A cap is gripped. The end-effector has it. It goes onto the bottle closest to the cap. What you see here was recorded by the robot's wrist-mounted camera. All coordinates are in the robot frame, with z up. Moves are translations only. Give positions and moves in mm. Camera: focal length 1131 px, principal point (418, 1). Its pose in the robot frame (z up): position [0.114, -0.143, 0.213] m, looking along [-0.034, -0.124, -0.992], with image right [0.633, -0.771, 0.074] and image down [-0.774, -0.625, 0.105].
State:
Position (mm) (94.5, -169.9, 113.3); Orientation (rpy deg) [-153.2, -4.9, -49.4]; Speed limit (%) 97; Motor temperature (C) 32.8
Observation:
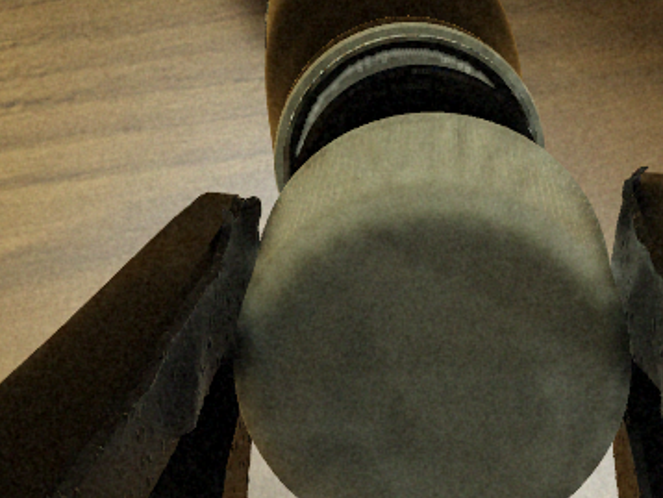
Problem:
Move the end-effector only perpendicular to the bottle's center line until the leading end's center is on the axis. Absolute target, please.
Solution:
(97.4, -167.5, 113.3)
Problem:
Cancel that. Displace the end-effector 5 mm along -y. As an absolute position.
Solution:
(94.5, -174.9, 113.3)
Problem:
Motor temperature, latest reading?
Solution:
32.8 C
